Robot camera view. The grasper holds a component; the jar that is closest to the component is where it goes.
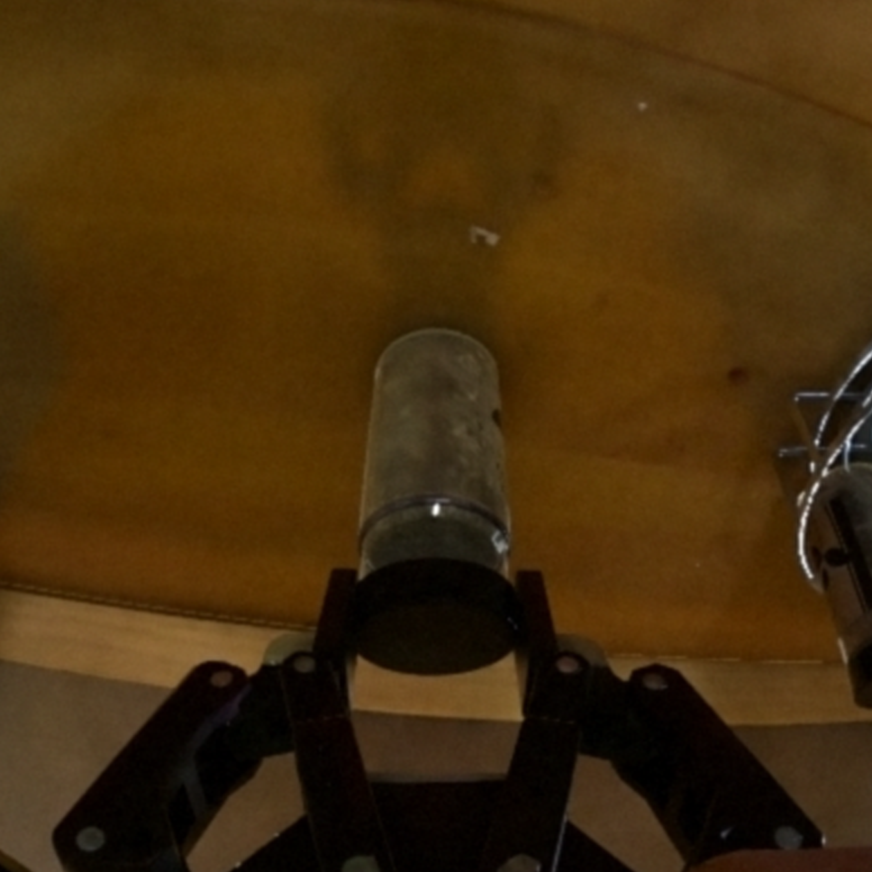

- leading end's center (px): (433, 601)
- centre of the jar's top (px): (433, 583)
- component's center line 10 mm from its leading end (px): (434, 634)
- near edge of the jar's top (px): (434, 537)
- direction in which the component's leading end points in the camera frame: [-0.02, -0.79, 0.61]
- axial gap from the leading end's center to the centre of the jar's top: 4.4 mm
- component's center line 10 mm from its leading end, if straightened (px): (433, 633)
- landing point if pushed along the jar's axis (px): (433, 588)
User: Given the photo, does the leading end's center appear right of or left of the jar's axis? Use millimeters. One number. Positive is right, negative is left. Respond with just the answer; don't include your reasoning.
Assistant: 0.0
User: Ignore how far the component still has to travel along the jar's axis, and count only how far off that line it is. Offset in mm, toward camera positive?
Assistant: -2.4 mm
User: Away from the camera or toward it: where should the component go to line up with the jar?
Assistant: Toward it
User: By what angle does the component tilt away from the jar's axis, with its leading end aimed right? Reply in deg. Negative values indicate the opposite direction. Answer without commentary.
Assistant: -1
